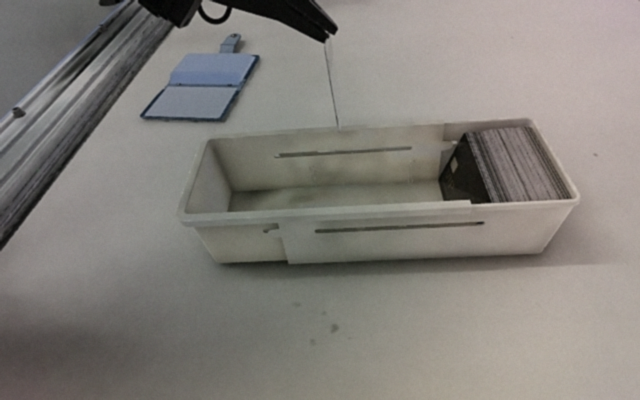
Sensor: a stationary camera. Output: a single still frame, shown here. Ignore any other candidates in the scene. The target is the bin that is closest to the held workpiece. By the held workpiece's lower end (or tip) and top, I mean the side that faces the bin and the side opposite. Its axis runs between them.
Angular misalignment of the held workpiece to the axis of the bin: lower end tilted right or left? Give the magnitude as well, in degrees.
right, 6°
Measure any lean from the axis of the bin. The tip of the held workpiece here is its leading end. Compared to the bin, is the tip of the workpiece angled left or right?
Right.
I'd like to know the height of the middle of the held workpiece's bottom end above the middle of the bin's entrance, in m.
0.0351 m
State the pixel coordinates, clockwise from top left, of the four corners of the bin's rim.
[210, 138], [531, 117], [580, 198], [183, 218]
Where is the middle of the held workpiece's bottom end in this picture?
[340, 113]
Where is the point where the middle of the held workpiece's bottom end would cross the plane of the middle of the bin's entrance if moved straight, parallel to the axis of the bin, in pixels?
[342, 152]
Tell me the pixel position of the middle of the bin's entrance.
[370, 164]
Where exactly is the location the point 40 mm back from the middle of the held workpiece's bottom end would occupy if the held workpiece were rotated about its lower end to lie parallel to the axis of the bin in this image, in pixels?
[336, 62]
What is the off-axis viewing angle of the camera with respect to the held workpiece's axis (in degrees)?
73°
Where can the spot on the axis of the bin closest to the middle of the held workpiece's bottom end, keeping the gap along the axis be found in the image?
[369, 125]
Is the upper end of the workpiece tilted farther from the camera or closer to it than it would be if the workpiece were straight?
farther
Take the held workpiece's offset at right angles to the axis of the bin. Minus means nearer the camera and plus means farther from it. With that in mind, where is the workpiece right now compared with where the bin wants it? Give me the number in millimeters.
+16.2 mm
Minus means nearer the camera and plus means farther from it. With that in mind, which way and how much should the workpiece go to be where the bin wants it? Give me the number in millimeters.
-16.2 mm
